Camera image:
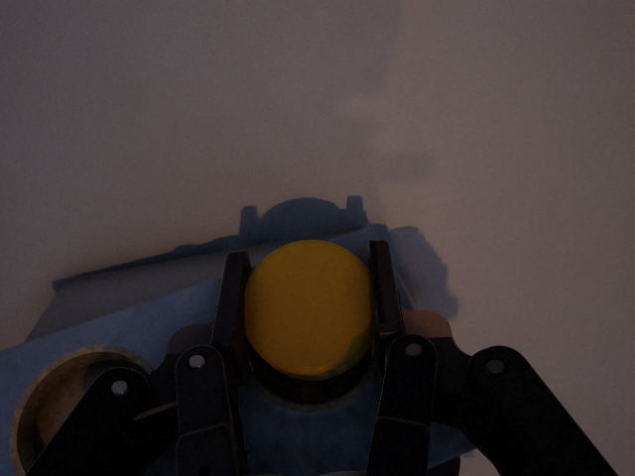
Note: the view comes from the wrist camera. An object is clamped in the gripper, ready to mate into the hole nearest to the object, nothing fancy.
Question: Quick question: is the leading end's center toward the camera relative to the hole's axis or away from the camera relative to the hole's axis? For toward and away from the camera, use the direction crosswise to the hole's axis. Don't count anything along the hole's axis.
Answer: away
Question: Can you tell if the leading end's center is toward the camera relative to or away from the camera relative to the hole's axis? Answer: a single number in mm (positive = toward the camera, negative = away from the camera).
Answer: -5.9
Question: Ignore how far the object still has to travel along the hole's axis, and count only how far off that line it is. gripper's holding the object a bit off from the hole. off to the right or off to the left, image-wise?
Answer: to the right
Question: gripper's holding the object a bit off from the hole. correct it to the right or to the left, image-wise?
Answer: to the left
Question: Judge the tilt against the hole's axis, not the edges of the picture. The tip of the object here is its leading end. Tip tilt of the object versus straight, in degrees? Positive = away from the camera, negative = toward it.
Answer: +5.3°
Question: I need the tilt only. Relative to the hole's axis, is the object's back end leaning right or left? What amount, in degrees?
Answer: left, 4.2°
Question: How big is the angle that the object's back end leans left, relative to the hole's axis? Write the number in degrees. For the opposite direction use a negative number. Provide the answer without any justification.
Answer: 4.2
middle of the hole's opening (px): (310, 338)
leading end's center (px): (313, 315)
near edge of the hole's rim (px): (313, 404)
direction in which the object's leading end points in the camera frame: [0.08, 0.39, 0.92]
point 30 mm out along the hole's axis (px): (307, 305)
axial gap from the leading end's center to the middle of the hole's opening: 5.0 mm
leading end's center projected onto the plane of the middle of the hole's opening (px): (313, 320)
